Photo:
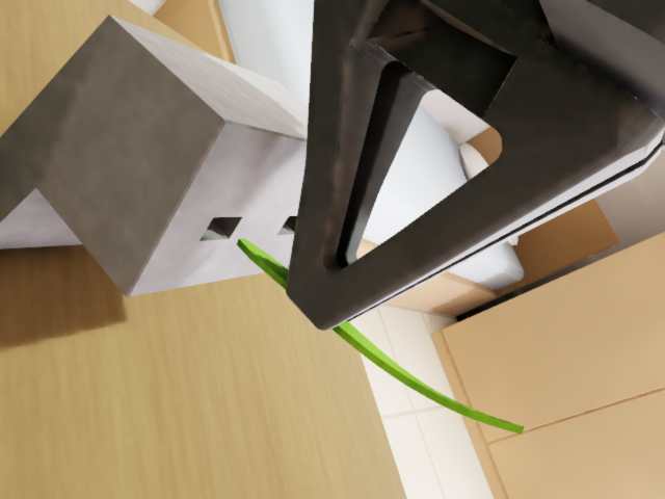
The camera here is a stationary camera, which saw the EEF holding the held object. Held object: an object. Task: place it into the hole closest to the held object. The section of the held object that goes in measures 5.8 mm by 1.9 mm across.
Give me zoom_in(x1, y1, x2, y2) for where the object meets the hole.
zoom_in(160, 170, 300, 310)
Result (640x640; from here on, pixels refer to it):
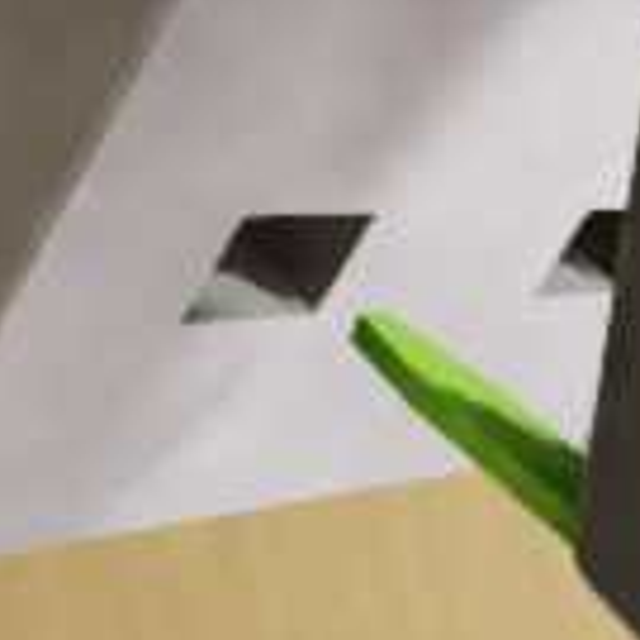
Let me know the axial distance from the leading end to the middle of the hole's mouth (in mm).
4 mm
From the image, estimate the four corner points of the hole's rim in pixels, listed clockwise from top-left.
(243, 215), (377, 213), (315, 314), (179, 324)
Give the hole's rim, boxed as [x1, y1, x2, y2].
[179, 213, 377, 324]
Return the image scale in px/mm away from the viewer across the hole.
8.6
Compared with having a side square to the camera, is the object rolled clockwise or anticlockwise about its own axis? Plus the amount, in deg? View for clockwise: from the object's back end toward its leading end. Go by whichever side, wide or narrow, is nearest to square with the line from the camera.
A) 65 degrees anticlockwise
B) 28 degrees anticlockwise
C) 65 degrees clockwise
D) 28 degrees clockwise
B
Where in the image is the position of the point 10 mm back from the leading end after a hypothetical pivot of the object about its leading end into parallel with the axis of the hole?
(473, 435)
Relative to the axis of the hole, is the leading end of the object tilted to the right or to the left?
left
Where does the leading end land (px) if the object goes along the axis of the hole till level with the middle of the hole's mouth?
(326, 284)
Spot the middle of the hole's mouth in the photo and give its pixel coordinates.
(281, 267)
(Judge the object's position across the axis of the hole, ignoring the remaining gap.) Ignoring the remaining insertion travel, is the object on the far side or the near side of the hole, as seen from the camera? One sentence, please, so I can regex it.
It is on the far side.
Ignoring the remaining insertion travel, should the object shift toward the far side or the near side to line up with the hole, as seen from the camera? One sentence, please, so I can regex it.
It should shift toward the near side.
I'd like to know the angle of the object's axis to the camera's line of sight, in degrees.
59 degrees
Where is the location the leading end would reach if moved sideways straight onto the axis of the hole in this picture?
(320, 308)
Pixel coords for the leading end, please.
(364, 324)
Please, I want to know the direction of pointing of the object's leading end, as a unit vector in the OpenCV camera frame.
[-0.74, -0.55, 0.38]
